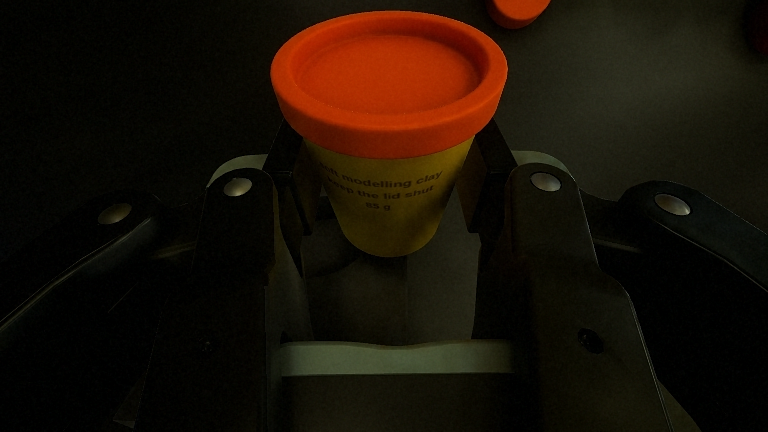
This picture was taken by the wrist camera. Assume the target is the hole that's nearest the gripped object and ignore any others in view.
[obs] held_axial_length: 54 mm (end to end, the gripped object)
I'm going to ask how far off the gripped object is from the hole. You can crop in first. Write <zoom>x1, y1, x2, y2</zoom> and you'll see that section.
<zoom>180, 40, 550, 410</zoom>
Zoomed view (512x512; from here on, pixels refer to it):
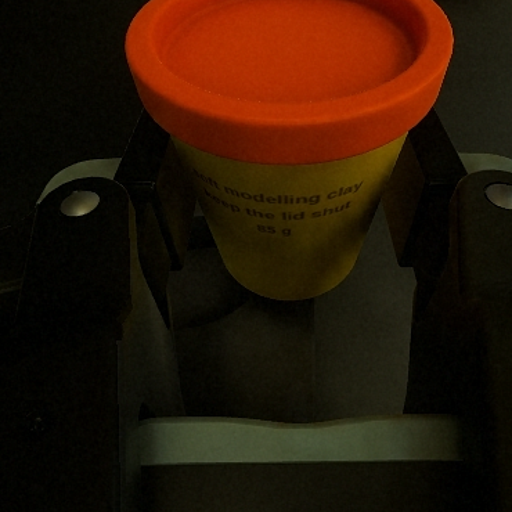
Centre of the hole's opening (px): (191, 264)
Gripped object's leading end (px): (289, 237)
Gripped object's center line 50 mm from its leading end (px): (287, 47)
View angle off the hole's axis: 47°
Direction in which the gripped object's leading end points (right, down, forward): [0.02, 0.60, 0.80]
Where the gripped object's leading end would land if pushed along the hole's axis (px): (289, 261)
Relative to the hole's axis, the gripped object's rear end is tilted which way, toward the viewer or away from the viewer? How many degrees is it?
Toward, 11°
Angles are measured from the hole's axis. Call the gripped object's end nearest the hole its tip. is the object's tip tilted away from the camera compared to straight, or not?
yes
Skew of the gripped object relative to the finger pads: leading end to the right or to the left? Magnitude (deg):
0°
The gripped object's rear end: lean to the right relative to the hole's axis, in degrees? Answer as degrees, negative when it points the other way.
-1
